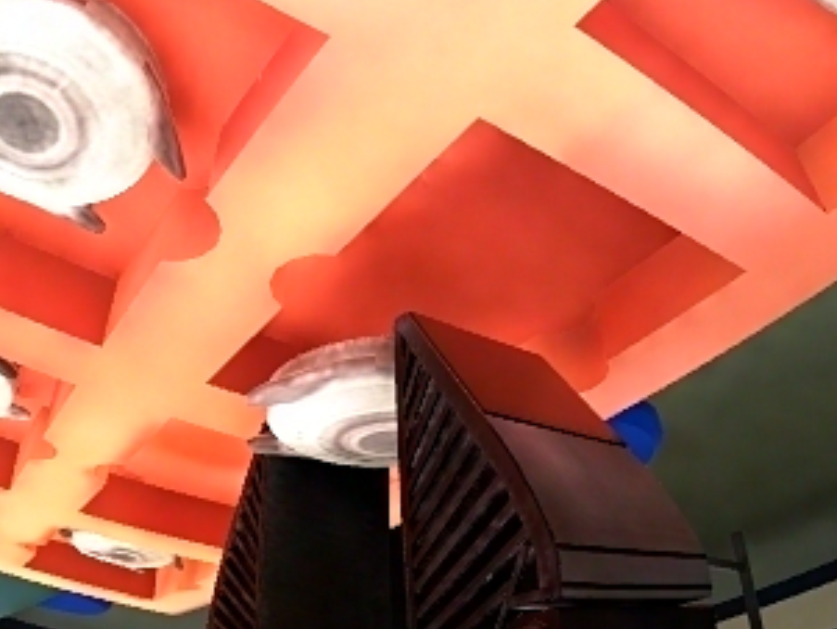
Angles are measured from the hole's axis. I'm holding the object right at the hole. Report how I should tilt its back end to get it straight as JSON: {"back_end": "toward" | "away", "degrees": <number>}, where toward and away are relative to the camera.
{"back_end": "toward", "degrees": 6}

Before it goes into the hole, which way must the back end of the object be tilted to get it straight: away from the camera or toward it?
The back end must be tilted 6° toward the camera.

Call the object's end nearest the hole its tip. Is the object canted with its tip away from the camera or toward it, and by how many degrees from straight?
Tip toward the camera, 6°

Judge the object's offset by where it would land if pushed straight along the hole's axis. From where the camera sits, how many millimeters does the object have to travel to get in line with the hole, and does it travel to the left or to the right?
12 mm, to the right

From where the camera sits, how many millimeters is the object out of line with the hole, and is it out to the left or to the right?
12 mm, to the left
